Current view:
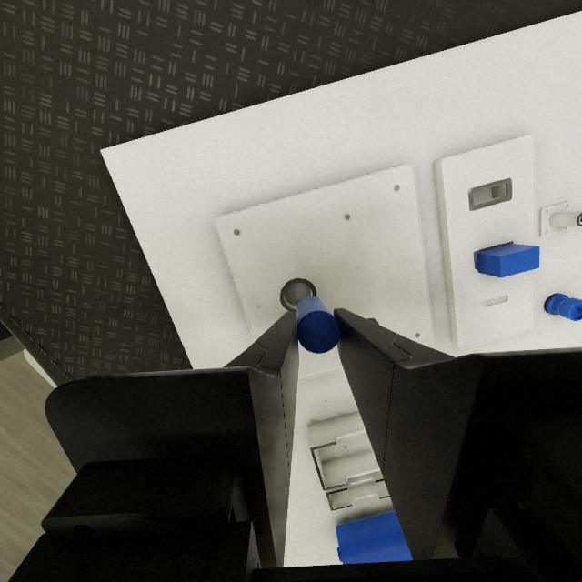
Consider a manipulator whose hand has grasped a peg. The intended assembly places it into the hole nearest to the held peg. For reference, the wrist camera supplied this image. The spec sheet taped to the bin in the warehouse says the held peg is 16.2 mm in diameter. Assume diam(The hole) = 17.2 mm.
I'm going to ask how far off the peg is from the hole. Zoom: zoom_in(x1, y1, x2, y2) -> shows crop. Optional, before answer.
zoom_in(230, 220, 380, 370)
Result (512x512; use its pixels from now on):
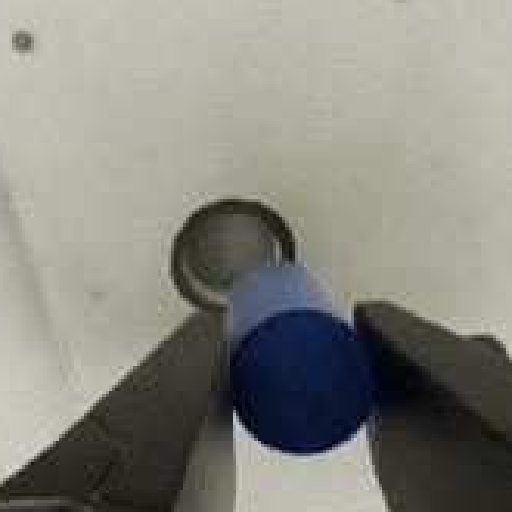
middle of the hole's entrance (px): (233, 260)
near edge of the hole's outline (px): (218, 215)
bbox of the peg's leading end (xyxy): [226, 258, 323, 354]
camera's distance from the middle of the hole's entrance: 14.8 cm
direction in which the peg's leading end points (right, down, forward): [0.02, -0.09, 1.00]
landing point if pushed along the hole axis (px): (268, 289)

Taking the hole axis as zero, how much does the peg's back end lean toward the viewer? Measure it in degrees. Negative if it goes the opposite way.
10.3

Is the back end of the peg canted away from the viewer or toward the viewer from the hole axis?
toward

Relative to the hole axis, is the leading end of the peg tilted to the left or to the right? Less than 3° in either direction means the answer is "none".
none

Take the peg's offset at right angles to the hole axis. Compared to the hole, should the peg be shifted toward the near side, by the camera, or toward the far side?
Toward the near side, 7.1 mm.

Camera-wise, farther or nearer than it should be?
Farther
